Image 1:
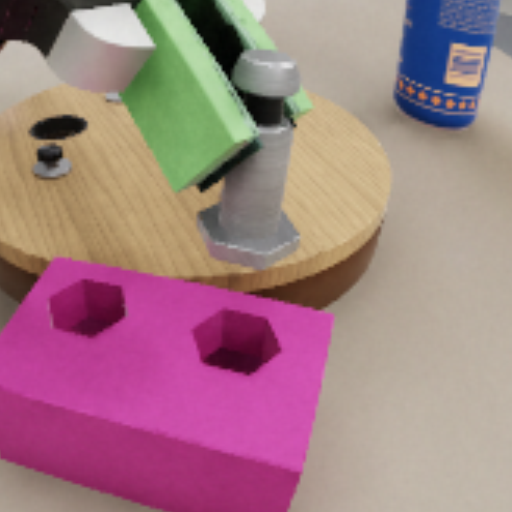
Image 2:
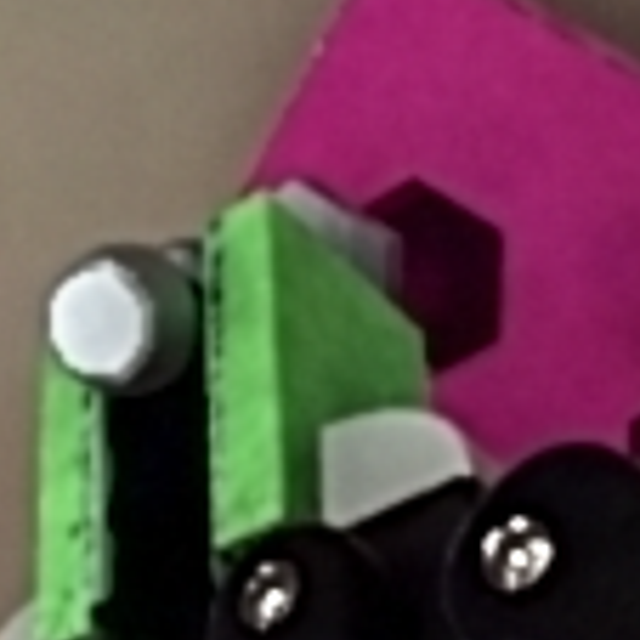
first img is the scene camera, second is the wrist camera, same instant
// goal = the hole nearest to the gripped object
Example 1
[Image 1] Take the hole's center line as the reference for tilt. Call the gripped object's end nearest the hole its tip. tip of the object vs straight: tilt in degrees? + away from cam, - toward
-2°
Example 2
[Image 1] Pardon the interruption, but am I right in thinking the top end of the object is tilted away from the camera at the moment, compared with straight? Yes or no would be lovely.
Yes
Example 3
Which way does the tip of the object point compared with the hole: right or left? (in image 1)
Left
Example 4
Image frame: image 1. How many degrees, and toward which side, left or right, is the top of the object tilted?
3 degrees, right
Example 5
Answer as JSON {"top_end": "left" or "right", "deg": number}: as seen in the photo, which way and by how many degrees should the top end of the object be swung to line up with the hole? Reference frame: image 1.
{"top_end": "left", "deg": 3}
